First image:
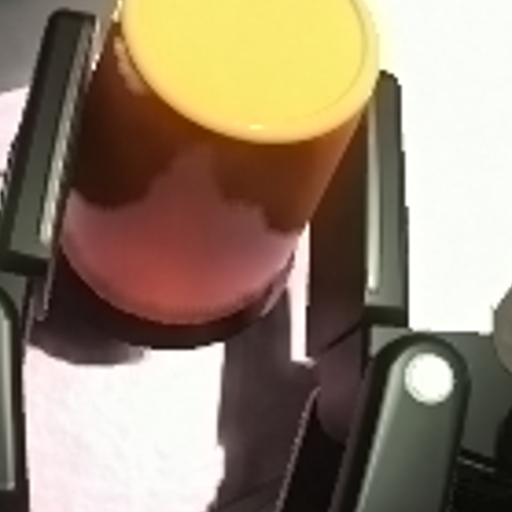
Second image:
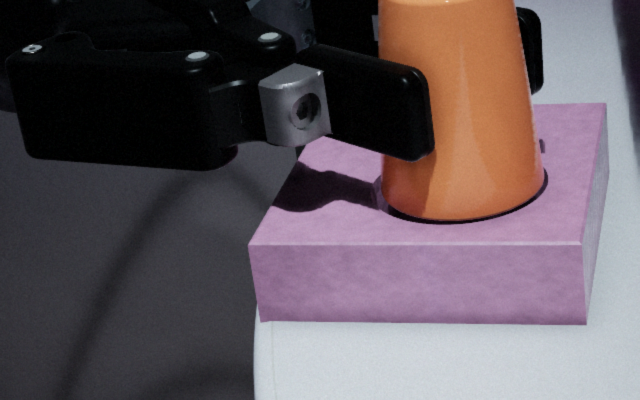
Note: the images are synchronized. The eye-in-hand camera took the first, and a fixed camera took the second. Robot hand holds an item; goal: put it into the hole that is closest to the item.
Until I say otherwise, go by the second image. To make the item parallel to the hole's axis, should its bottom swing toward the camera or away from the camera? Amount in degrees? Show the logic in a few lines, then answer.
If it were straight, the item would be seen about 65° from end-on
It's seen about 63° from end-on
Its top leans 65 - 63 = 2° toward the camera, so its bottom points away from the camera
So: Toward, 2 degrees
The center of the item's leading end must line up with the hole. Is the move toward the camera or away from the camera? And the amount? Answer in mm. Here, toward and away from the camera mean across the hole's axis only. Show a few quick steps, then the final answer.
The second image: bottom at [462, 182], hole at [458, 184]
The first image: bottom at [175, 209], hole at [167, 222]
Let g be the gap along the axis, d the offset away from the second image's camera, and s the offset to the right in the second image
s ≈ 0.9 mm
In the second image it looks 0.2 mm out along the axis: 0.9 g + 0.43 d = 0.2
In the first image it looks 2.7 mm out along the axis: 0.39 g - 0.76 d + 0.52 s = 2.7
Solving: g = 1.3 mm, d = -2.3 mm
So: Away, 2.3 mm
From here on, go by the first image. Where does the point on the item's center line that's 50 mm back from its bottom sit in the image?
[249, 36]
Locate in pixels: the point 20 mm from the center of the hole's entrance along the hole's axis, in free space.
[186, 172]
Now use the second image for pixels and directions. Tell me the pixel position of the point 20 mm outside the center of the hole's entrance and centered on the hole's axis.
[451, 110]
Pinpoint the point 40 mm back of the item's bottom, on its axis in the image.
[448, 31]
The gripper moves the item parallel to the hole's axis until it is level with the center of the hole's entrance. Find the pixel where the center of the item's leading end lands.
[462, 187]
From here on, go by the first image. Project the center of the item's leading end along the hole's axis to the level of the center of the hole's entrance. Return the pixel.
[174, 212]
